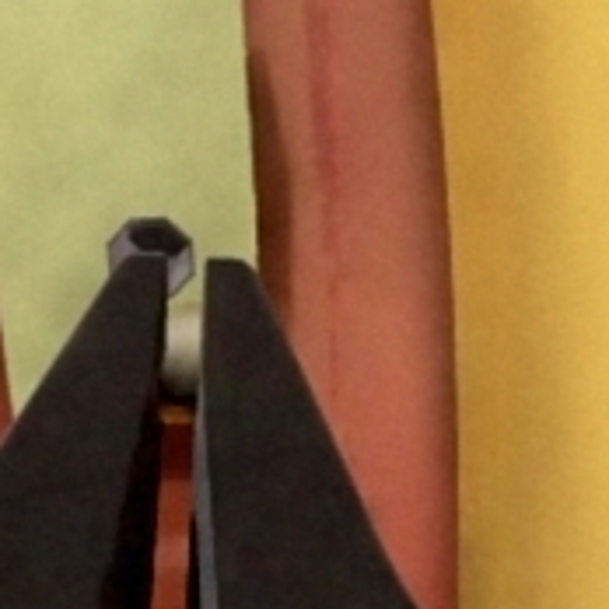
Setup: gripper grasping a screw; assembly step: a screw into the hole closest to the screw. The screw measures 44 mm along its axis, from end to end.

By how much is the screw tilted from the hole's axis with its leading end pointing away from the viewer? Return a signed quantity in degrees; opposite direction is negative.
17

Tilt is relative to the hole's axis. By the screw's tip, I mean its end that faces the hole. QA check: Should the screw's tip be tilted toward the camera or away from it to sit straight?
The tip should be tilted 17° toward the camera.

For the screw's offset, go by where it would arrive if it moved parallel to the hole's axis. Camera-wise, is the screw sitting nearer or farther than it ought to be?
farther

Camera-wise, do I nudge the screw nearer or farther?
nearer

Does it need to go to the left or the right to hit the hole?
left

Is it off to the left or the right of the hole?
right
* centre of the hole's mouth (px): (150, 259)
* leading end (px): (188, 337)
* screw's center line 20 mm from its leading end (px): (184, 358)
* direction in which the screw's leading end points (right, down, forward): [0.05, -0.11, 0.99]
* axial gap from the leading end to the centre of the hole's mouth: 19.0 mm
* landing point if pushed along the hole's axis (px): (196, 279)
